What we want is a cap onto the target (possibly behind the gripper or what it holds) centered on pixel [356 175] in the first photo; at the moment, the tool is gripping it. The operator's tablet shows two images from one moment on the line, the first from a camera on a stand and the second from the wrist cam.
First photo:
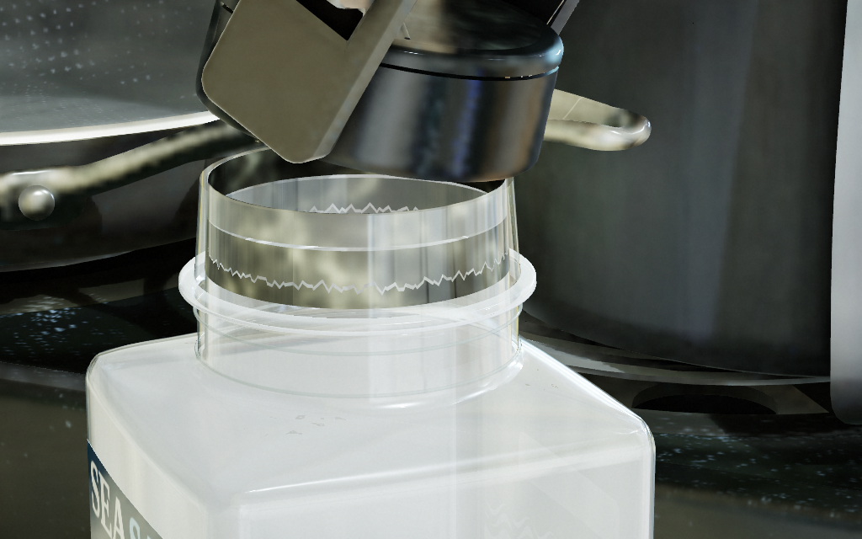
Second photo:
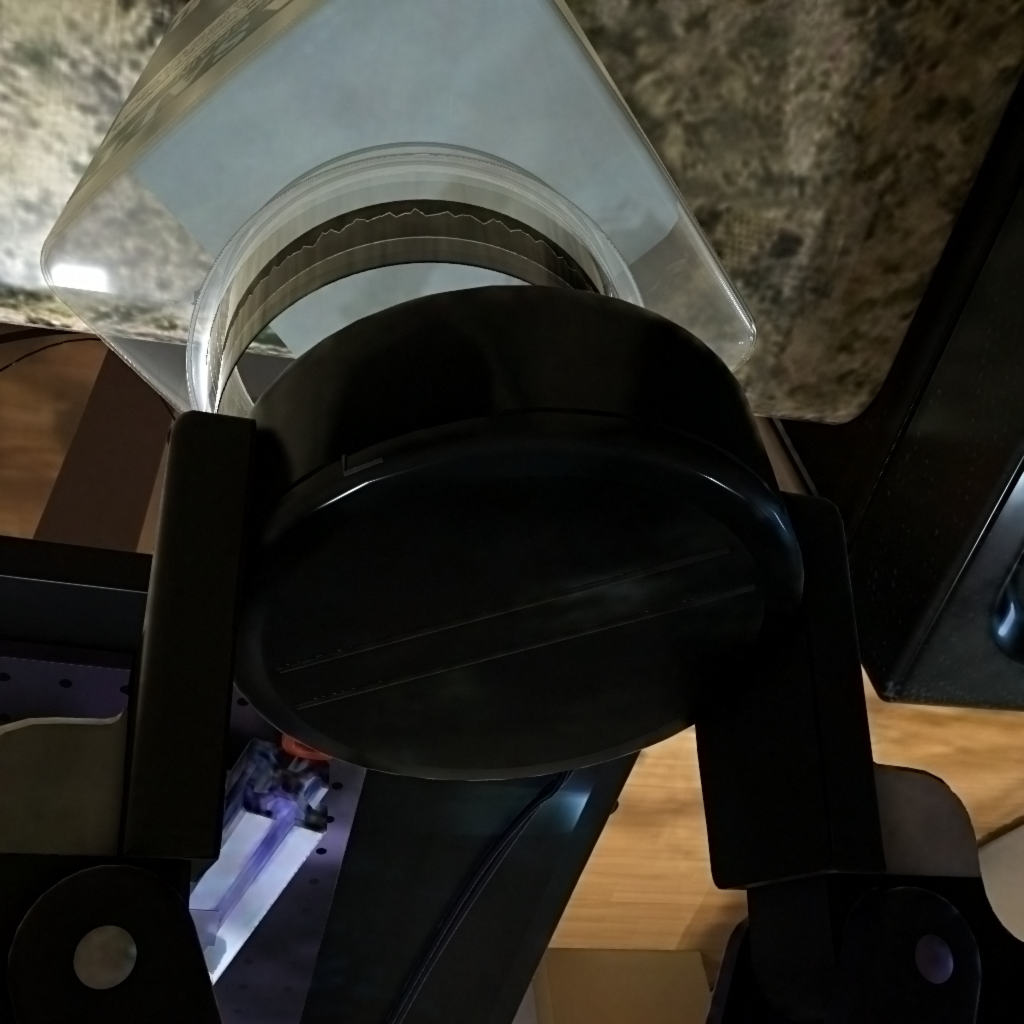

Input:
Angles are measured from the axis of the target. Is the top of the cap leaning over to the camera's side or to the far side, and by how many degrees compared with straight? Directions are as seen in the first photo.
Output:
To the camera's side, 3 degrees.
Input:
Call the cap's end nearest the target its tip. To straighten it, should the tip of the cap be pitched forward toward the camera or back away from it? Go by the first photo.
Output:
The tip should be pitched forward toward the camera.
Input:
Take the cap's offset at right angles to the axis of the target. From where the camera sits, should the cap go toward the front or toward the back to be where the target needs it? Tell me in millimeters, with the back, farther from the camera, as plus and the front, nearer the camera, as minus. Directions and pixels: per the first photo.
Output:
-6.5 mm
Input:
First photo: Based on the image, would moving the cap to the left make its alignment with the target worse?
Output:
No
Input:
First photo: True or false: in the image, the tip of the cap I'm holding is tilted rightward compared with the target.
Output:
False
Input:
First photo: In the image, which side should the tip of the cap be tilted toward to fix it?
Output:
Right
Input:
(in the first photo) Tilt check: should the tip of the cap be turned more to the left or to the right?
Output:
right
